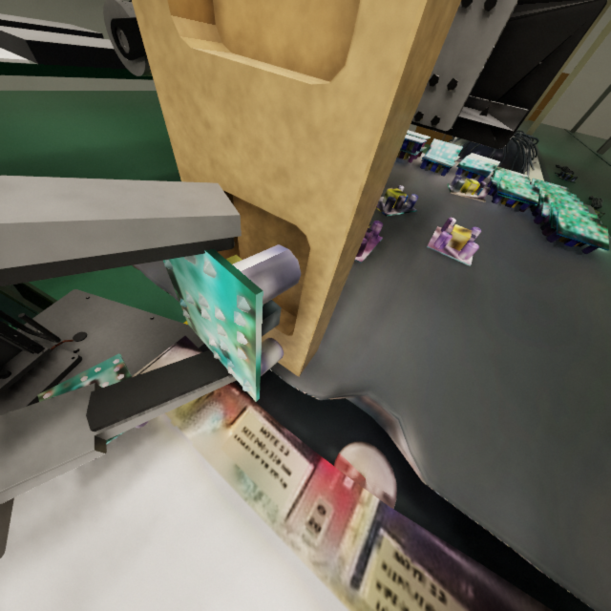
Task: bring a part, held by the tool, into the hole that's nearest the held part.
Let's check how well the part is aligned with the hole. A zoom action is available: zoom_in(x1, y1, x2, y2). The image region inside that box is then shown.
zoom_in(100, 70, 440, 410)
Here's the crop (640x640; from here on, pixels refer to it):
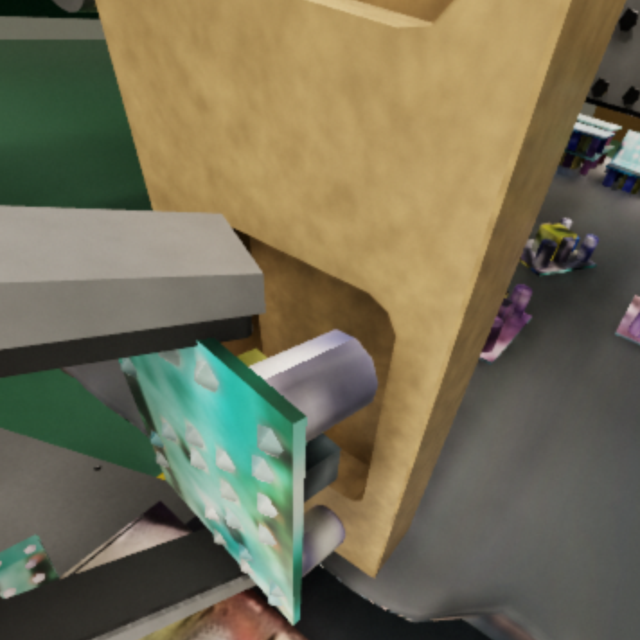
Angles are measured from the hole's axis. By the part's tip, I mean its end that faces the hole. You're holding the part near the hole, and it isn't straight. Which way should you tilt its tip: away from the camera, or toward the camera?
away
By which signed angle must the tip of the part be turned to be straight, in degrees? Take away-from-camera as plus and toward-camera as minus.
+3.3°
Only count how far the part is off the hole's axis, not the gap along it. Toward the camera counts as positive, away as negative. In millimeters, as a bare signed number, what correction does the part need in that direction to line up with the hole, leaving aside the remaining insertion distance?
-5.3
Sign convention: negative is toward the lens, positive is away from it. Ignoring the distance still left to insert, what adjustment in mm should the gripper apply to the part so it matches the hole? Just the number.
5.3
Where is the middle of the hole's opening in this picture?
(293, 385)
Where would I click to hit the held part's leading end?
(290, 415)
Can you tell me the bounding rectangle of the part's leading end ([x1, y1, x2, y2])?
[213, 230, 389, 546]
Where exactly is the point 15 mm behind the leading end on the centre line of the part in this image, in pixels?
(211, 458)
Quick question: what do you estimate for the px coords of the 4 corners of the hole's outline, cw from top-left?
(192, 205), (401, 309), (361, 507), (237, 425)
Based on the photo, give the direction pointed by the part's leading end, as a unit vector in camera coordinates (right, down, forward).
[0.66, -0.48, 0.58]
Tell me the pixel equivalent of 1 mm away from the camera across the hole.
2.8
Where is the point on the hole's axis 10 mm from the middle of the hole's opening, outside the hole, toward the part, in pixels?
(255, 415)
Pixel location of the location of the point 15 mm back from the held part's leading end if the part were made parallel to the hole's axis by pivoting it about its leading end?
(223, 471)
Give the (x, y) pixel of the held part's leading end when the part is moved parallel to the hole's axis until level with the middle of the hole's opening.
(318, 392)
